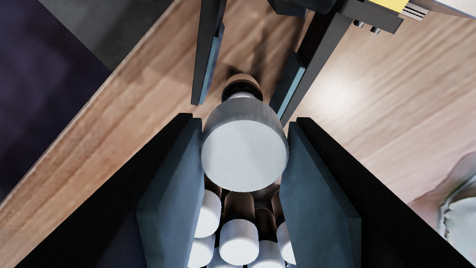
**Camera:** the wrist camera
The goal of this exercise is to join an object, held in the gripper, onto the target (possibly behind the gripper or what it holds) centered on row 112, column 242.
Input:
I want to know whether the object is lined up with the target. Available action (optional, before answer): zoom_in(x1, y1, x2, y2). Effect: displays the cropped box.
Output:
zoom_in(170, 50, 320, 200)
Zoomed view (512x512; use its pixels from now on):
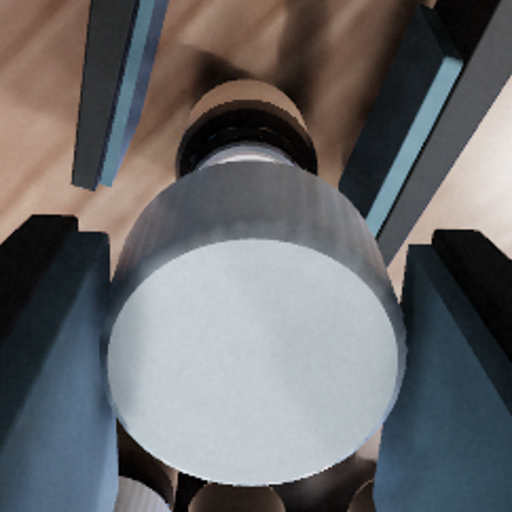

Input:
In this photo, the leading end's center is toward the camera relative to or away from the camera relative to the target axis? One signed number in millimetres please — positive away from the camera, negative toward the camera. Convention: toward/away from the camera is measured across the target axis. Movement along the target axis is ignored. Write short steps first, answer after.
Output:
Leading end at (249, 286), target at (247, 212)
Gap along the axis ≈ 31.4 mm
Pushed straight on, it lands at (246, 199)
Its miss has a component of 13.8 px toward the camera
Scale that way ≈ 6.69 px/mm
Offset = 13.8 / 6.69 = 2.1 mm
=> -2.1

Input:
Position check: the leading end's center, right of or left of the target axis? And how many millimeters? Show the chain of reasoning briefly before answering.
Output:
Leading end at (249, 286), target at (247, 212)
Gap along the axis ≈ 31.4 mm
Pushed straight on, it lands at (246, 199)
Its miss has a component of 1.1 px left
Scale that way ≈ 6.93 px/mm
Offset = 1.1 / 6.93 = 0.2 mm
=> left, 0.2 mm

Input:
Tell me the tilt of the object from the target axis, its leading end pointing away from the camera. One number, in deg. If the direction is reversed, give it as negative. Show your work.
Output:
Leading end at (249, 286)
10 mm back along its center line: (251, 335)
If it were straight, that would be at (251, 329)
The difference has a component of 6.3 px away from the camera
At about 9.79 px/mm, that's 6.3 / 9.79 = 0.6 mm
Its back end leans asin(0.6 / 10) = 3° that way, so its leading end points toward the camera
=> -3

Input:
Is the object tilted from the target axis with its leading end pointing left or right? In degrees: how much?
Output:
0 deg
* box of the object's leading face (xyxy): [118, 158, 380, 394]
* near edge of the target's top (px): (245, 154)
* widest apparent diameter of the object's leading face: 263 px
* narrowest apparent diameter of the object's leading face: 235 px
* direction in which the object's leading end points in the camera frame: [0.01, -0.46, 0.89]
